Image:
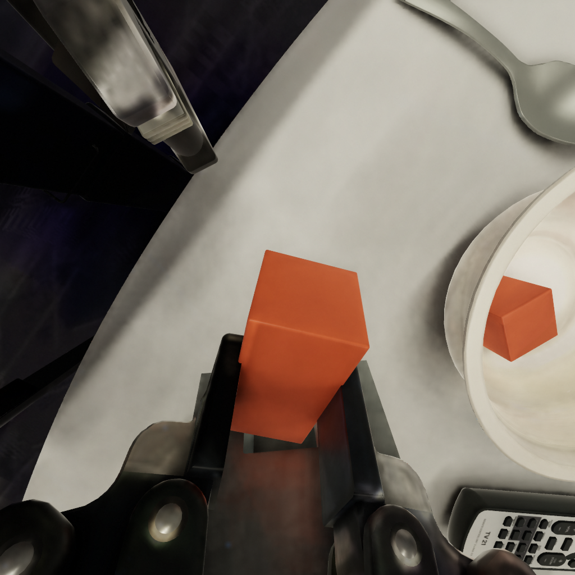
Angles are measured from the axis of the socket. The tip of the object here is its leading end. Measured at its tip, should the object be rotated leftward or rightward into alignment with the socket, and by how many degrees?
Rightward, 15°
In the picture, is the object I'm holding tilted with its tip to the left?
Yes
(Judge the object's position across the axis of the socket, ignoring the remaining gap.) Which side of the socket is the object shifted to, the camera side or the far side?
The far side, 2 mm.
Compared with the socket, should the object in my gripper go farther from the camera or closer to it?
It should go closer to the camera.
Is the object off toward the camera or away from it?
away
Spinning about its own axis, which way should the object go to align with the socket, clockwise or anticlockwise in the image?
It should go anticlockwise.
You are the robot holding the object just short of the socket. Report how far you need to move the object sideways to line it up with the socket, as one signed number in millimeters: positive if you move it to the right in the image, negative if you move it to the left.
+5 mm
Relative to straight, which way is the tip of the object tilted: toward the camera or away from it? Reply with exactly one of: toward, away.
away
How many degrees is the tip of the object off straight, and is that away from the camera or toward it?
5°, away from the camera
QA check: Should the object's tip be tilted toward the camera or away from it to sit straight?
The tip should be tilted 5° toward the camera.
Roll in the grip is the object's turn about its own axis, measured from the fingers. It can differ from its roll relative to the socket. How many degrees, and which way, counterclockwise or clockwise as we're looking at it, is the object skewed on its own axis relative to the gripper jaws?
3 degrees clockwise
